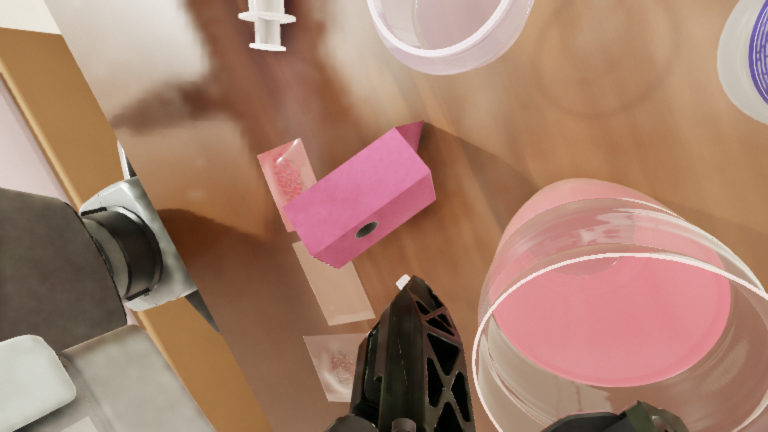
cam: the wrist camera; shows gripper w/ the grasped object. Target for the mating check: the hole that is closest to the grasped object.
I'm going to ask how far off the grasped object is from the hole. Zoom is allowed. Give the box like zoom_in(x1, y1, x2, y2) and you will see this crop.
zoom_in(330, 220, 450, 340)
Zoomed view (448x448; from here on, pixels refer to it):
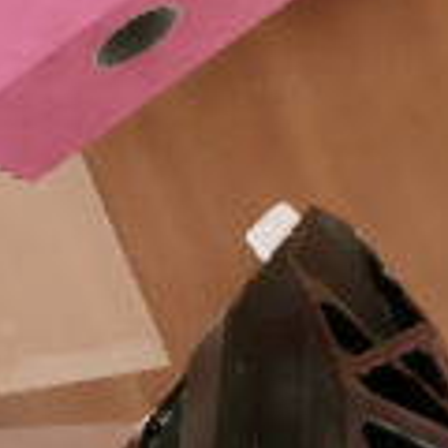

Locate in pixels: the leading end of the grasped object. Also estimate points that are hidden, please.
[263, 218]

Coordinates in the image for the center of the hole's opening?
[136, 37]

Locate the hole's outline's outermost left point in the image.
[97, 64]

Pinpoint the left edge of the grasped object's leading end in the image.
[243, 237]

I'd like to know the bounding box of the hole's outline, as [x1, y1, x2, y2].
[96, 6, 176, 67]

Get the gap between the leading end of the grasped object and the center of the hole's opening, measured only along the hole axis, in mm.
25

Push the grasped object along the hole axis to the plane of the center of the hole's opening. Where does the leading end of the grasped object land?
[146, 48]

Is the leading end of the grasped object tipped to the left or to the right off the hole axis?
Left

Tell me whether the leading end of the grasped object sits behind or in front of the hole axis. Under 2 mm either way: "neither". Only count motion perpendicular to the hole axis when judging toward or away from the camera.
Behind

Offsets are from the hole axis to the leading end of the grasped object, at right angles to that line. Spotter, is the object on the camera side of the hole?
No

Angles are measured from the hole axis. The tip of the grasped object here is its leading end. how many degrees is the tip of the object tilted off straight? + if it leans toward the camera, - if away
+12°

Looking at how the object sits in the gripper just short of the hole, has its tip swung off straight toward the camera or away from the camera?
Its tip has swung 12° toward the camera.

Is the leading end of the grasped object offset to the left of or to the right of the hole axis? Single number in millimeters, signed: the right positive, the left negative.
0
